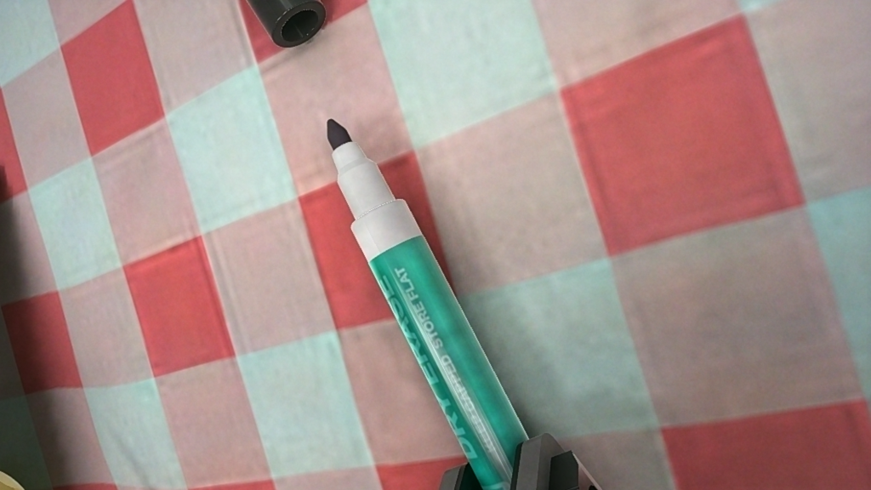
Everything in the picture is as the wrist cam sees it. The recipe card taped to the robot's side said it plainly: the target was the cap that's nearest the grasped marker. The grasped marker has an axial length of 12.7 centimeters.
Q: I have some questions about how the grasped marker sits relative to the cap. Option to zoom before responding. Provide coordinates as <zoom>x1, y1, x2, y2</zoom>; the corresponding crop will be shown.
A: <zoom>170, 0, 450, 280</zoom>
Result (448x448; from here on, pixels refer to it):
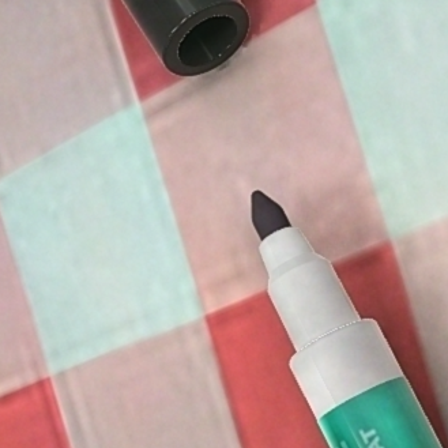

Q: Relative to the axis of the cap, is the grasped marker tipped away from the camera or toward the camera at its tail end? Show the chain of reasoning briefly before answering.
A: If it were straight, the grasped marker would be seen about 65° from end-on
It's seen about 70° from end-on
Its tail end leans 70 - 65 = 5° away from the camera, so its leading end points toward the camera
Final answer: Away

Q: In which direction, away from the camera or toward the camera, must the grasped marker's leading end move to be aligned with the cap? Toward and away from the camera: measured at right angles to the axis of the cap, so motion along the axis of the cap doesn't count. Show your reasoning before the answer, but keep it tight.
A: Leading end at (255, 191), cap at (208, 41)
Gap along the axis ≈ 28.7 mm
Pushed straight in, it lands at (158, 52)
Its miss has a component of 19.4 px toward the camera
Scale that way ≈ 3.62 px/mm
Offset = 19.4 / 3.62 = 5.4 mm
Final answer: Away

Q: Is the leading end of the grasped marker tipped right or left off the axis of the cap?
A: Right
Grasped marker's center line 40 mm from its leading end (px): (372, 421)
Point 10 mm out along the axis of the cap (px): (240, 87)
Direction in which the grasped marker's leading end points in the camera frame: [-0.46, -0.88, 0.10]
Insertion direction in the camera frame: [-0.56, -0.81, 0.18]
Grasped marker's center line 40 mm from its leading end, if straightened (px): (400, 401)
